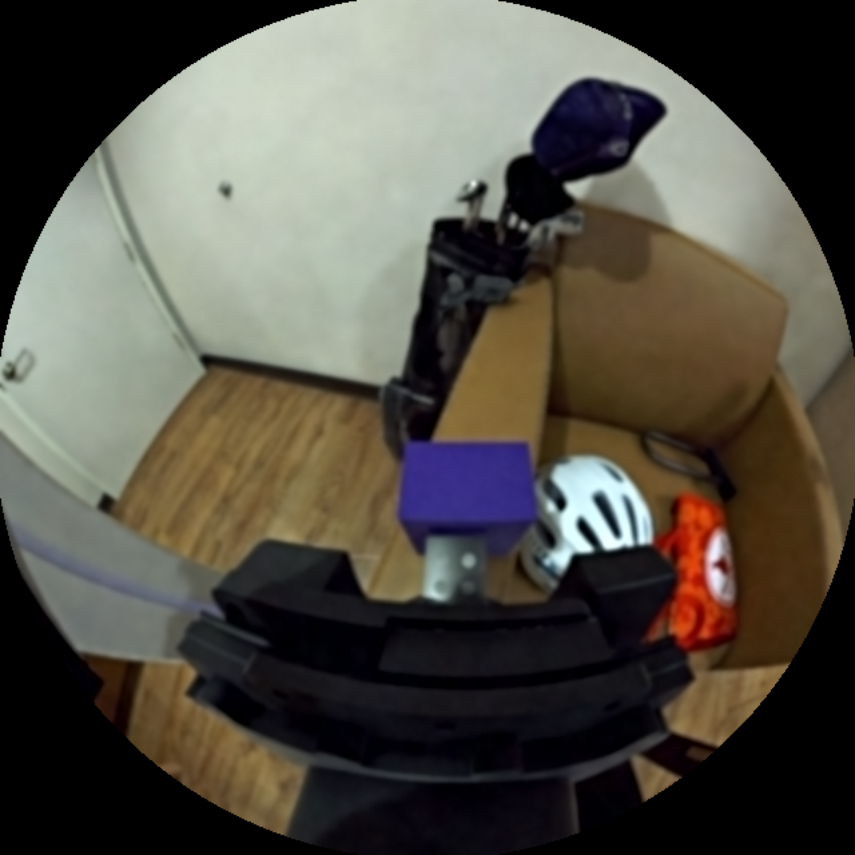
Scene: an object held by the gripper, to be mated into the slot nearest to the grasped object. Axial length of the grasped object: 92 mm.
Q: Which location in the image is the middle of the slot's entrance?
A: (457, 529)
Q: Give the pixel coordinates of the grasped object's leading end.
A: (456, 537)
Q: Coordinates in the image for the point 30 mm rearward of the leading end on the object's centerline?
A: (454, 590)
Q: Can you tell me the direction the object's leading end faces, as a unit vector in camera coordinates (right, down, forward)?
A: [0.06, -0.80, 0.59]
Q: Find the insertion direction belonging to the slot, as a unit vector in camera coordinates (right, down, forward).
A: [0.06, -0.81, 0.59]
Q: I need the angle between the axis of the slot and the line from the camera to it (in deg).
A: 74 deg
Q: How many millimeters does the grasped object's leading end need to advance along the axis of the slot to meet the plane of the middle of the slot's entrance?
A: 3.5 mm
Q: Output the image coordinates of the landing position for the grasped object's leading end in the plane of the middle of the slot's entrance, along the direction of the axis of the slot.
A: (456, 531)
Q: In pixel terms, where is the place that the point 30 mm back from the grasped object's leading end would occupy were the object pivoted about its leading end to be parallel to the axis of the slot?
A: (454, 590)
